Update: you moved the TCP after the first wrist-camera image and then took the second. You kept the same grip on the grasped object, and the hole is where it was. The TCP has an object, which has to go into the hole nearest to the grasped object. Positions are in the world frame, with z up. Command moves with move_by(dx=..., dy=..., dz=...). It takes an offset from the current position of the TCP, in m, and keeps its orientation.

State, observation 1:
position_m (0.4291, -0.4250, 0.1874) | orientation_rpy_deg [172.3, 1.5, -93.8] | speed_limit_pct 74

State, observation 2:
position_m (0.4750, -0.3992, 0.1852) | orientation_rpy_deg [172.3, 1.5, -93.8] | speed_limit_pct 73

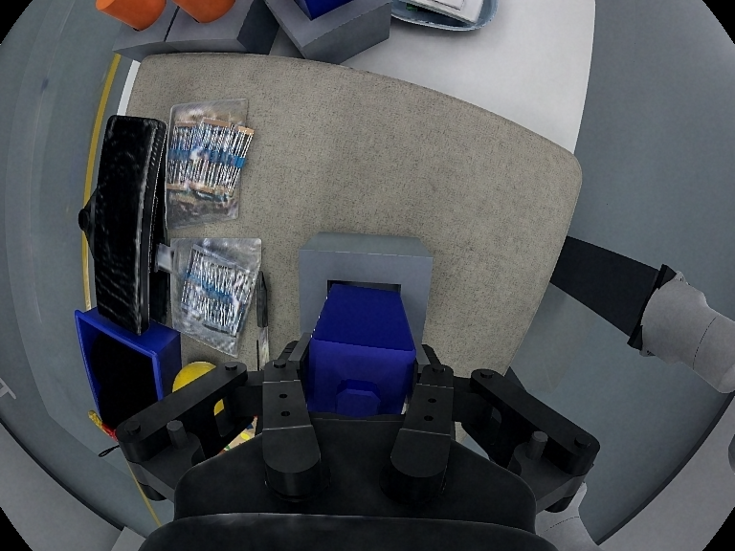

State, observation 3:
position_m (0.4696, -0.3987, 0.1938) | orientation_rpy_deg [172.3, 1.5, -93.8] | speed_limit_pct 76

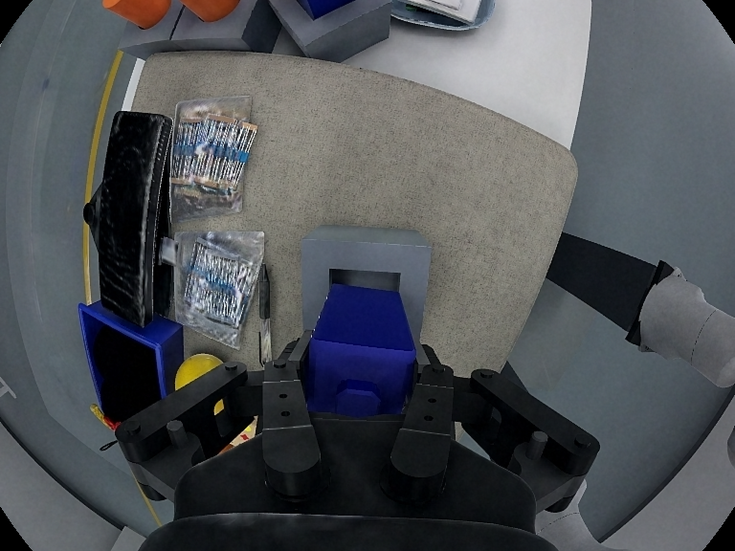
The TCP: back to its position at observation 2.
move_by(dx=0.0054, dy=-0.0005, dz=-0.0086)
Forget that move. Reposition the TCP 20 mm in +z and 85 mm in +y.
move_by(dx=0.0000, dy=0.0850, dz=0.0200)
